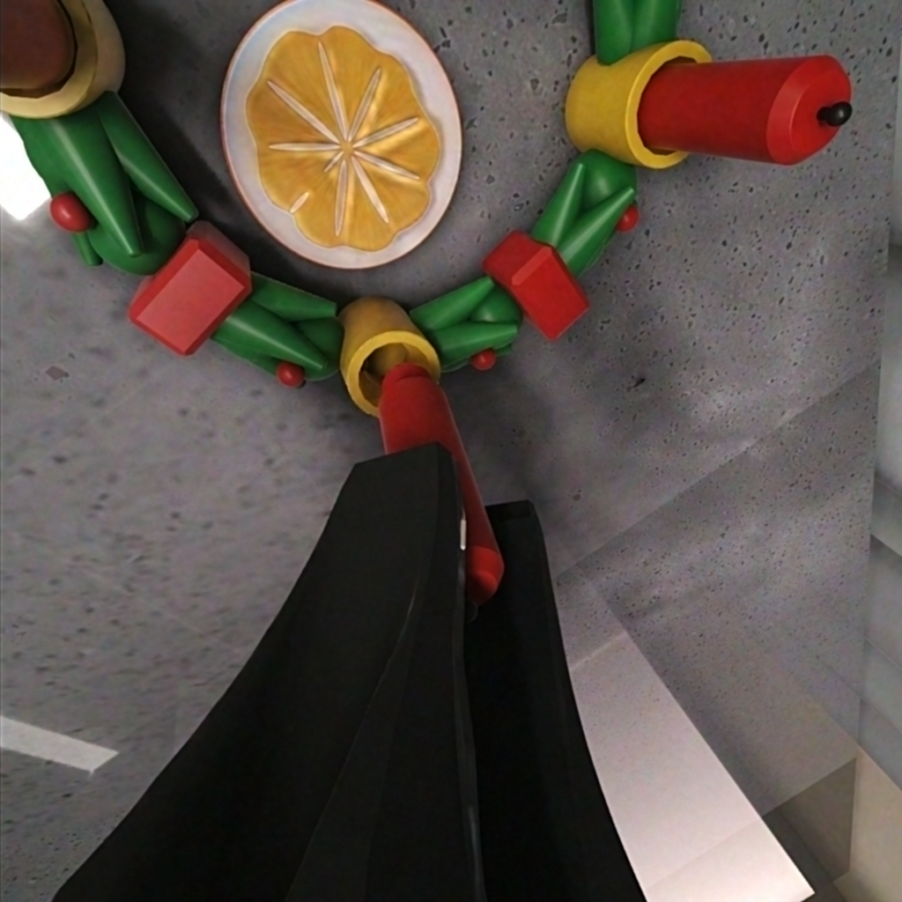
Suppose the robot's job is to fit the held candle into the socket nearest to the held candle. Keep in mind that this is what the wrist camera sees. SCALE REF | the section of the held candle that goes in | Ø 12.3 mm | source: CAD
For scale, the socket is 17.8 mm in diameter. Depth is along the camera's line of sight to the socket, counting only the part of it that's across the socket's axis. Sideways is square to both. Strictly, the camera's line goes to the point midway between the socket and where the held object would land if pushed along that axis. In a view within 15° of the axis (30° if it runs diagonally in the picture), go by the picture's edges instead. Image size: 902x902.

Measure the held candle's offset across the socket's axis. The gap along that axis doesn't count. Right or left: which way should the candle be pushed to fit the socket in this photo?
It should be pushed to the left.

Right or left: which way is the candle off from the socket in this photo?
It's off to the right.

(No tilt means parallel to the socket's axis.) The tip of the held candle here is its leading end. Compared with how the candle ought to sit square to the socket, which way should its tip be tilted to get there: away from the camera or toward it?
Away from the camera

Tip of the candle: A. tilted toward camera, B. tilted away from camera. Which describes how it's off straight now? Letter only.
A

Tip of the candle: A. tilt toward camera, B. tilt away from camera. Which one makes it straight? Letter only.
B

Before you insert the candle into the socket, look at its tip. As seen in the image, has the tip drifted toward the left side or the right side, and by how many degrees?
The right side, 9 degrees

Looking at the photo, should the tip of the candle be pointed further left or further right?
It should be pointed further left.

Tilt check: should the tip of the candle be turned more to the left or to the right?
left
